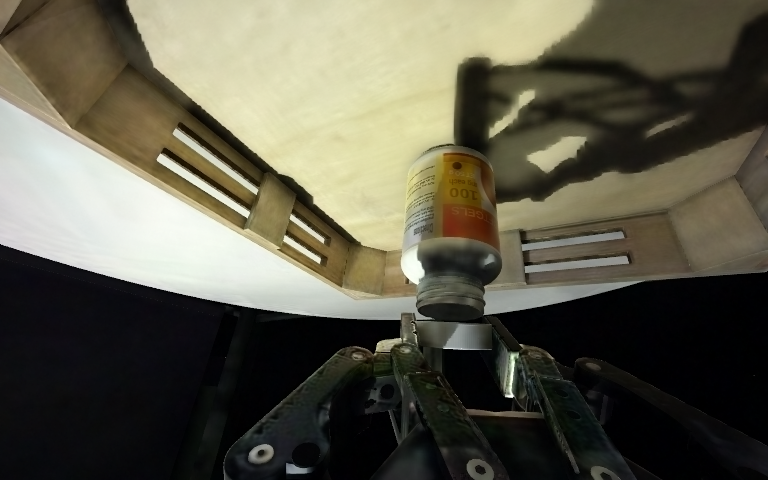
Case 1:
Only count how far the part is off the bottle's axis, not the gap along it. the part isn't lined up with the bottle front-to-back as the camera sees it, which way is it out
forward, toward the camera
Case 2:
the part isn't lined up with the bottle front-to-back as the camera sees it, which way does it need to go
back, away from the camera
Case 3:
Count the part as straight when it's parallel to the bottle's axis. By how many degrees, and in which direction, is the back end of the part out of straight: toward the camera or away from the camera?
13°, away from the camera
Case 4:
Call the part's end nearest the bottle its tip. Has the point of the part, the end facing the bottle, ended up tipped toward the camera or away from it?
Toward the camera
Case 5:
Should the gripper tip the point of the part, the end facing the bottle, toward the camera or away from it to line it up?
Away from it
